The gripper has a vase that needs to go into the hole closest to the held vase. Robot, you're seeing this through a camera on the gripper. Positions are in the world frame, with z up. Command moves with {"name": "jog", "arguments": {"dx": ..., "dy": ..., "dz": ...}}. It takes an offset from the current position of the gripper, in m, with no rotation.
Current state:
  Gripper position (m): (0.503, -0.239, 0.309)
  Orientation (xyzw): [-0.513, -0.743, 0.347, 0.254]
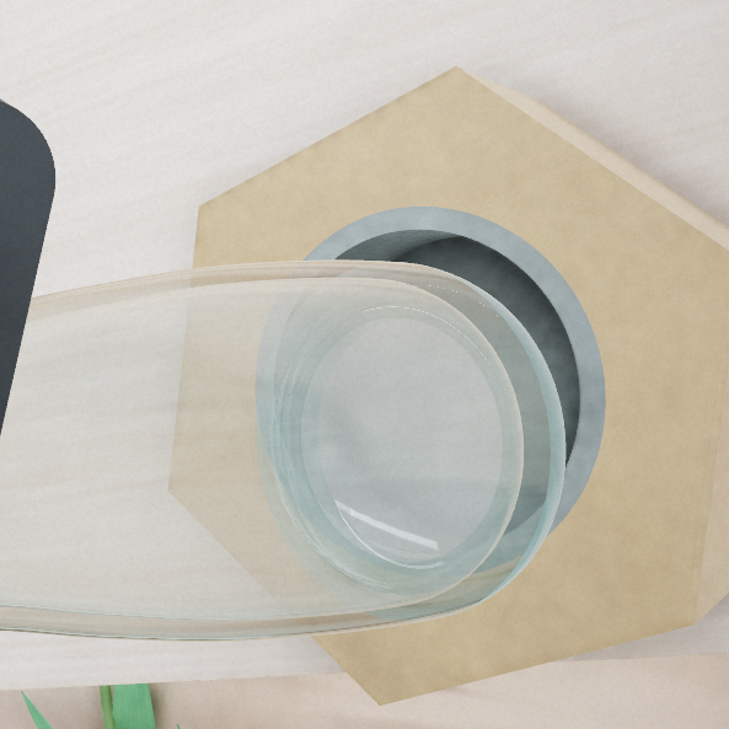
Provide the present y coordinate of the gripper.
-0.239 m
